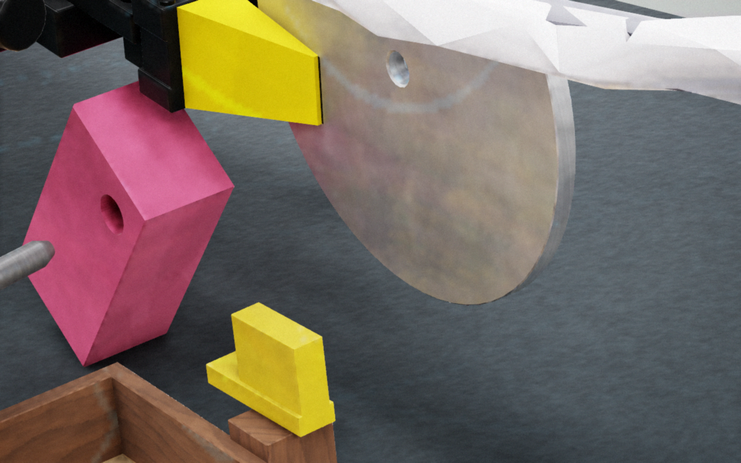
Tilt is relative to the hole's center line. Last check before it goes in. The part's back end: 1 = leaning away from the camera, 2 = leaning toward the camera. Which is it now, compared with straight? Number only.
2
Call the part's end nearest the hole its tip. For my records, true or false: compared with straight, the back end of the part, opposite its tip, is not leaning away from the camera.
True
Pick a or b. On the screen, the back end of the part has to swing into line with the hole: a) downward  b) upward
b
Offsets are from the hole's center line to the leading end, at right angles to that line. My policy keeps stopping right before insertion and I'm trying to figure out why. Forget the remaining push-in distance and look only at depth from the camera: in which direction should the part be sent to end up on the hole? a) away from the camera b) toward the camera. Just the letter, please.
b
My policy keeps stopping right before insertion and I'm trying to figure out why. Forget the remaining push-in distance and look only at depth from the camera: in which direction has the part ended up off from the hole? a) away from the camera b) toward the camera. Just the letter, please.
a
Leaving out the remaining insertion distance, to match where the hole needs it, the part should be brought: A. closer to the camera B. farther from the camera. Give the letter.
A
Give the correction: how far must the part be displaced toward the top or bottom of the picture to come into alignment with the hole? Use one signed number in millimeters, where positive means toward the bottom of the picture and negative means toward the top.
-2.1 mm
